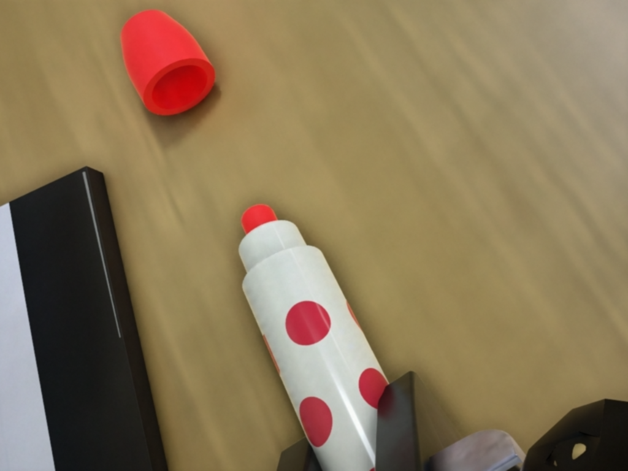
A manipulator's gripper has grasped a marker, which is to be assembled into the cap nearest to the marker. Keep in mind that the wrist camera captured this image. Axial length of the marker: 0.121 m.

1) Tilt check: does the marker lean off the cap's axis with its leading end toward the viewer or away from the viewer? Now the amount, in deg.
7° away

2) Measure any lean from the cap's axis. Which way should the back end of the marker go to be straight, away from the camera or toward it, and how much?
Away from the camera, 7 degrees.

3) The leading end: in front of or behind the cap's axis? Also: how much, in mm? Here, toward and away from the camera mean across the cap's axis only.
0.2 mm in front
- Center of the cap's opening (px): (180, 87)
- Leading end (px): (254, 211)
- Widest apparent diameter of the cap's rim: 60 px
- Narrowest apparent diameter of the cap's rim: 37 px
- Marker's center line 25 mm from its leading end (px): (302, 313)
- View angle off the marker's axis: 58°
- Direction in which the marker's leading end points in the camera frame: [-0.40, -0.78, 0.47]
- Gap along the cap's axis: 35.7 mm
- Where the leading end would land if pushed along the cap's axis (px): (179, 87)
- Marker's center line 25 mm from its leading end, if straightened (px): (315, 312)
